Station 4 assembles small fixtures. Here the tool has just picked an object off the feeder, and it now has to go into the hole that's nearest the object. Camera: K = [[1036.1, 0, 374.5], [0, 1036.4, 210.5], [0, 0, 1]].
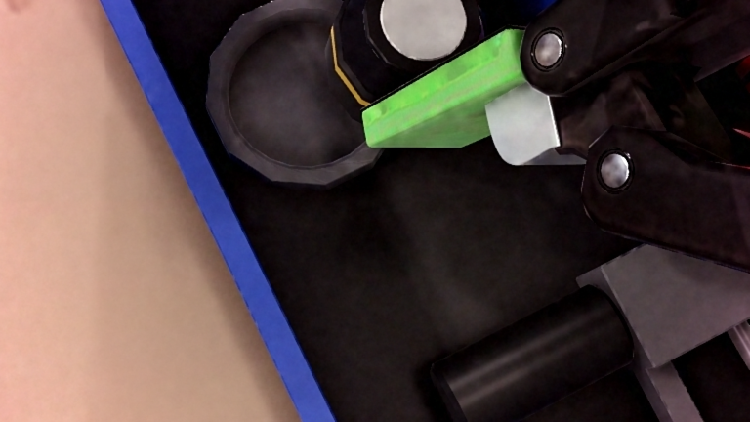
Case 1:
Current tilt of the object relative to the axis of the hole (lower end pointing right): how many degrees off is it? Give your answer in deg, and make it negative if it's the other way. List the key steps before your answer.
Lower end at (397, 65)
20 mm back along its center line: (418, 28)
If it were straight, that would be at (406, 28)
The difference has a component of 11.8 px right
At about 5.72 px/mm, that's 11.8 / 5.72 = 2.1 mm
Its top leans asin(2.1 / 20) = 6° that way, so its lower end points left
Final answer: -6
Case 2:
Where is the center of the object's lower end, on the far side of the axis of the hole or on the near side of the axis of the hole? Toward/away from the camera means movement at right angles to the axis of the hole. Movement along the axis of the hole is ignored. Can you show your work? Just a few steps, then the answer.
Lower end at (397, 65), hole at (306, 87)
Gap along the axis ≈ 2.2 mm
Pushed straight in, it lands at (396, 69)
Its miss has a component of 28.3 px to the far side
Scale that way ≈ 4.92 px/mm
Offset = 28.3 / 4.92 = 5.8 mm
Final answer: far side
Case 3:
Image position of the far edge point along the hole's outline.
(314, 10)
